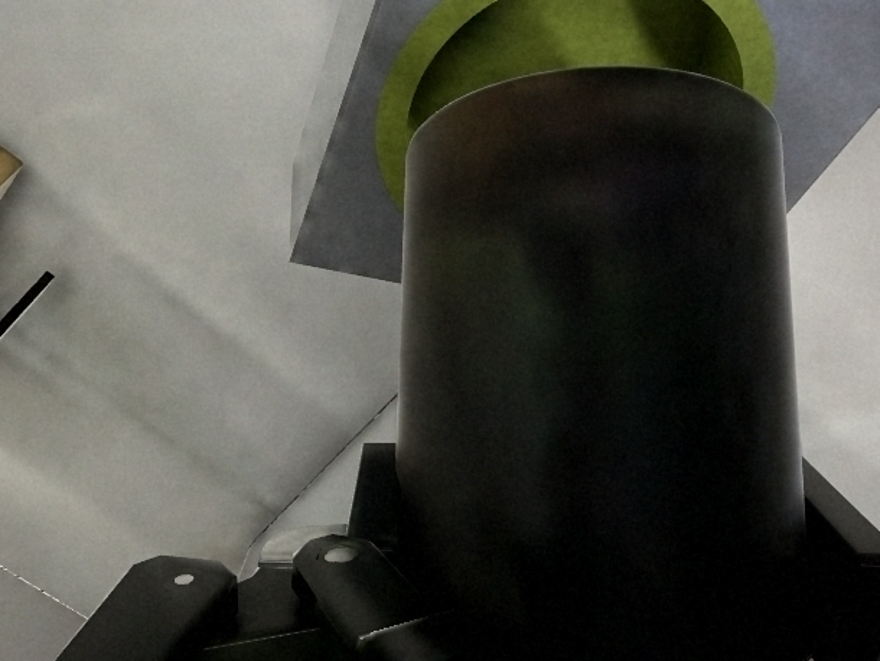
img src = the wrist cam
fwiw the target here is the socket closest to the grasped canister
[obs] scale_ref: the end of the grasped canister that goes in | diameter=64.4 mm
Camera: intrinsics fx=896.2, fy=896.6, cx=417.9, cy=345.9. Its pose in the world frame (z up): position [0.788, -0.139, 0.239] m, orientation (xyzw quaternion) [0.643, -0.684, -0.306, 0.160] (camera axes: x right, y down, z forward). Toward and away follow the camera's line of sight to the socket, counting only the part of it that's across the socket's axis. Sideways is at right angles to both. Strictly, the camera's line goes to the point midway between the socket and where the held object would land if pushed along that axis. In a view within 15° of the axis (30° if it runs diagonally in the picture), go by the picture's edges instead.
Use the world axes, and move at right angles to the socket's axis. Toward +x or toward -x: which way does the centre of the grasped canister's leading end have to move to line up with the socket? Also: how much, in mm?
8 mm -x
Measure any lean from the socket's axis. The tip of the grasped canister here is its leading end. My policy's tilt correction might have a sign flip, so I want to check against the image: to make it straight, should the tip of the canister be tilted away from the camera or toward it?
The tip should be tilted away from the camera.
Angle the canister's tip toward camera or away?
away
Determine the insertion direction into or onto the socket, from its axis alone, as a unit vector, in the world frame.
[0.22, 0.21, -0.95]
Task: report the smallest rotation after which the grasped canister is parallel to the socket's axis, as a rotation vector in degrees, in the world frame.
[8, 27, 8]
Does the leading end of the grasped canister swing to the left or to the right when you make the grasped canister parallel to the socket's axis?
Left
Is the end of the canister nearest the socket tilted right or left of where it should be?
right
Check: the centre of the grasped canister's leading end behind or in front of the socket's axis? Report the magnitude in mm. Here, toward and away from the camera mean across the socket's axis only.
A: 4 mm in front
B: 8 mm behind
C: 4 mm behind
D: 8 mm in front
D
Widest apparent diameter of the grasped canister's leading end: 369 px
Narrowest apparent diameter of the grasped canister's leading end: 146 px
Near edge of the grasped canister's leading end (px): (537, 66)
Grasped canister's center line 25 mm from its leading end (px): (588, 285)
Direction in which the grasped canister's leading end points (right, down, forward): [0.02, -0.98, 0.18]
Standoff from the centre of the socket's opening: 15 mm
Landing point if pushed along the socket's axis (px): (571, 96)
